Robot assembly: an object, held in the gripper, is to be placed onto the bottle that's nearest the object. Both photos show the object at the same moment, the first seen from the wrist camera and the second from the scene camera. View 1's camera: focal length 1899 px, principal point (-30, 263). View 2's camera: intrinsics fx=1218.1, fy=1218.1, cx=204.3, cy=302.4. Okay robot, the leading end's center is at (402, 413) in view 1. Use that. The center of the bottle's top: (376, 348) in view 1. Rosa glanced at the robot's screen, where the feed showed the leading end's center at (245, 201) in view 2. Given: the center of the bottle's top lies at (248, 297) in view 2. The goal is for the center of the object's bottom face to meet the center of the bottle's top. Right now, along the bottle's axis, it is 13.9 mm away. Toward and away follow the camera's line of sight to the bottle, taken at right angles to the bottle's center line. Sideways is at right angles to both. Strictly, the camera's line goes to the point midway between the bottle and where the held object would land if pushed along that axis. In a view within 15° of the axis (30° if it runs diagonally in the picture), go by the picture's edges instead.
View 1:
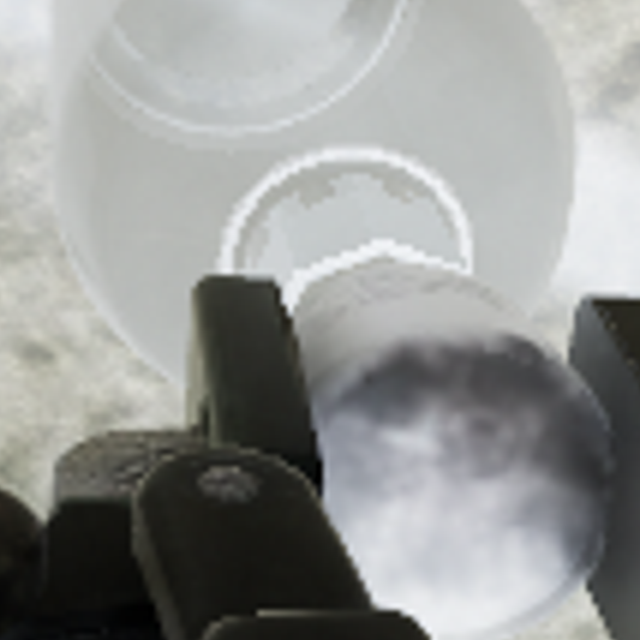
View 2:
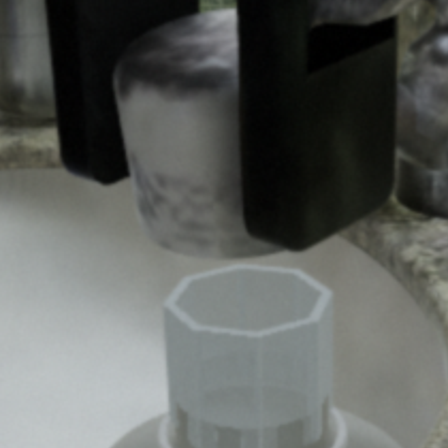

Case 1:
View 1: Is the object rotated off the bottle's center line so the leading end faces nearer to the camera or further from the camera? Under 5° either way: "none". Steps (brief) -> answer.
Leading end at (402, 413)
20 mm back along its center line: (443, 490)
If it were straight, that would be at (443, 523)
The difference has a component of 29.7 px nearer to the camera
At about 10.65 px/mm, that's 29.7 / 10.65 = 2.8 mm
Its tail end leans asin(2.8 / 20) = 8° that way, so its leading end points further from the camera
So: further
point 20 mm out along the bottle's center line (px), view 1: (411, 442)
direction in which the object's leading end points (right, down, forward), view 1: [0.06, -0.24, 0.97]
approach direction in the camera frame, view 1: [0.04, -0.38, 0.93]
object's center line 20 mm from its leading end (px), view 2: (226, 60)
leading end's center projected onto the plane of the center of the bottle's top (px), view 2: (248, 296)
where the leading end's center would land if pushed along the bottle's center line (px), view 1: (379, 350)
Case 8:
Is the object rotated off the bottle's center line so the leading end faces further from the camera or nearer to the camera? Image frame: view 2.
further
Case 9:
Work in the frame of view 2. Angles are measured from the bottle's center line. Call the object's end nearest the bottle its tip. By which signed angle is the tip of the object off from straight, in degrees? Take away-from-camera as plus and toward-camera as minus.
+7°
